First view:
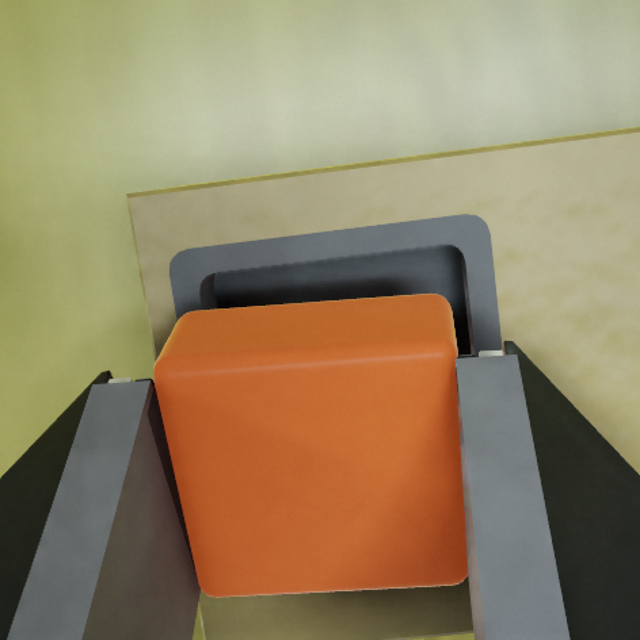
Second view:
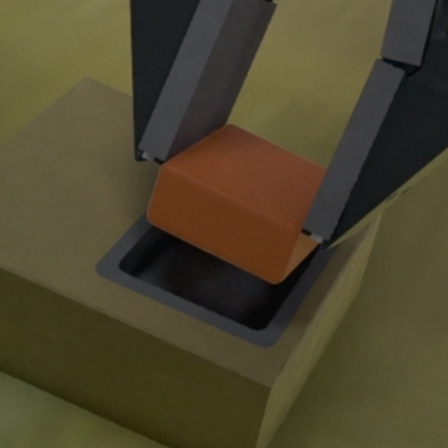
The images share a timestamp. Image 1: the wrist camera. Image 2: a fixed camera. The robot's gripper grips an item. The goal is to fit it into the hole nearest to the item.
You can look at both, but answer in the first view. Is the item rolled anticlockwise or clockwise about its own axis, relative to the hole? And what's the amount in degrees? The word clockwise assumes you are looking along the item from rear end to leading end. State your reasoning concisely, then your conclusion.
Across its leading end, its midline runs from (201, 422) to (455, 406)
Matched to the hole, that would run from (202, 427) to (455, 401)
So it's rolled about 2° clockwise
Answer: clockwise, 2°
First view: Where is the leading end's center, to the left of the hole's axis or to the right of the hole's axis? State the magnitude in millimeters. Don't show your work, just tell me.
left, 1.6 mm
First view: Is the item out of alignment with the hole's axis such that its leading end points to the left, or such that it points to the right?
left
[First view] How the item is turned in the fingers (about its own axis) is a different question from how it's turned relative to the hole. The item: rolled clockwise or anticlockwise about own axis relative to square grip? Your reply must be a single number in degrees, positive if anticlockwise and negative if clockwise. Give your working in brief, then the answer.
Across its leading end, its midline runs from (201, 422) to (455, 406)
Square in the fingers, that would run from (201, 422) to (455, 405)
So it's rolled about 0°
Answer: 0
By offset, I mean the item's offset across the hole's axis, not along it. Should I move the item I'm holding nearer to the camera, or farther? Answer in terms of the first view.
I should move it nearer.
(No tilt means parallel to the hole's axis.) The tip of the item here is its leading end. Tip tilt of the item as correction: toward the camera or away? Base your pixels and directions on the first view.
As correction, the tip should be tilted 14° away from the camera.
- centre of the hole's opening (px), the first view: (346, 388)
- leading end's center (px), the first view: (327, 414)
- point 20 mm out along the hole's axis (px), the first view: (336, 437)
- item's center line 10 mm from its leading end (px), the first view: (320, 461)
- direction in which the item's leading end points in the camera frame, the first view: [0.03, -0.42, 0.91]
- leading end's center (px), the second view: (241, 228)
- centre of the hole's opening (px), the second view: (225, 252)
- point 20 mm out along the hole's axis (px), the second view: (239, 182)
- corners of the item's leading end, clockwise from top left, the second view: (141, 223), (211, 173), (331, 232), (276, 290)
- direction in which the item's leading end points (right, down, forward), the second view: [-0.36, 0.85, 0.38]
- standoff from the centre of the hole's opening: 7.4 mm
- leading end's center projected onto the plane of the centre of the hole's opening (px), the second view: (236, 252)
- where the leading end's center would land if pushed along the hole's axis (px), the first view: (331, 397)
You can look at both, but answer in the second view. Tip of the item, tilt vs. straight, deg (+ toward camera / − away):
13°
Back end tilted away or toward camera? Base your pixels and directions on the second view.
away
